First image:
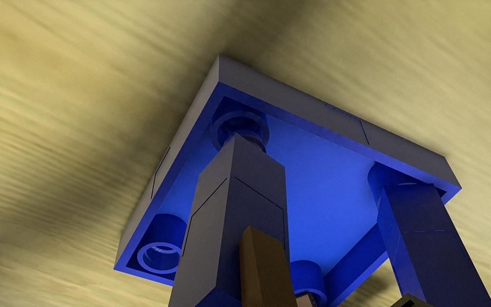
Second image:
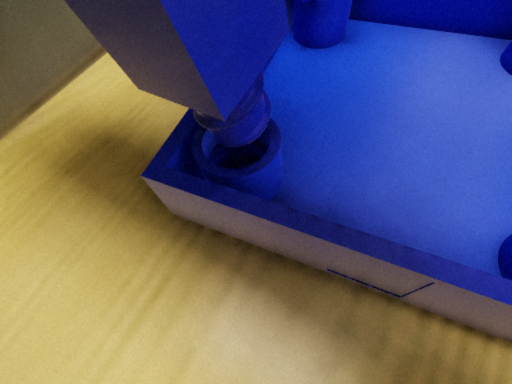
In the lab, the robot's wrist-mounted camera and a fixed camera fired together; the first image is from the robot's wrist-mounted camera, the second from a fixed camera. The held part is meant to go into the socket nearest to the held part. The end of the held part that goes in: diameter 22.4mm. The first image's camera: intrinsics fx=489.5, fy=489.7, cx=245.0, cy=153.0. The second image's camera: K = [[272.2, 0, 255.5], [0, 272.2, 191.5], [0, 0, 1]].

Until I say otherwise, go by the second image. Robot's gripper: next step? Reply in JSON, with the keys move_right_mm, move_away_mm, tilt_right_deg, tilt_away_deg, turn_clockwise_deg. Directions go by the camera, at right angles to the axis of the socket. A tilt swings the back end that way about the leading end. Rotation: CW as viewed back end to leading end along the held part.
{"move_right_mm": -2.5, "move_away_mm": -1.5, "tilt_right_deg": 10, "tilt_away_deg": 3, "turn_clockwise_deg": 0}
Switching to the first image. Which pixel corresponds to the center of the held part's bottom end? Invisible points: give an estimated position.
(243, 146)
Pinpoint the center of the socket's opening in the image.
(239, 135)
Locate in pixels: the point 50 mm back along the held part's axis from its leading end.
(238, 200)
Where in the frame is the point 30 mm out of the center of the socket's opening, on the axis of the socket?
(241, 172)
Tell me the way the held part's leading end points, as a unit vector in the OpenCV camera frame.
[0.04, -0.49, 0.87]
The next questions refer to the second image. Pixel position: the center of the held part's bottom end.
(239, 123)
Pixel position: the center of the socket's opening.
(236, 140)
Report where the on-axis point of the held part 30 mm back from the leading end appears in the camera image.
(203, 44)
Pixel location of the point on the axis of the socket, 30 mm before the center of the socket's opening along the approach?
(218, 63)
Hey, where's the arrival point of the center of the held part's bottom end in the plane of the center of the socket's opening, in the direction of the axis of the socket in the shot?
(242, 135)
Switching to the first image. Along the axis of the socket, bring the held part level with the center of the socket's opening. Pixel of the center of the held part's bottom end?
(243, 139)
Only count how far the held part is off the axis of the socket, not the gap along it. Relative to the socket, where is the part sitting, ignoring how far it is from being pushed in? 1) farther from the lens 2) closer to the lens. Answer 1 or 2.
1
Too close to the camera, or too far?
Too far.
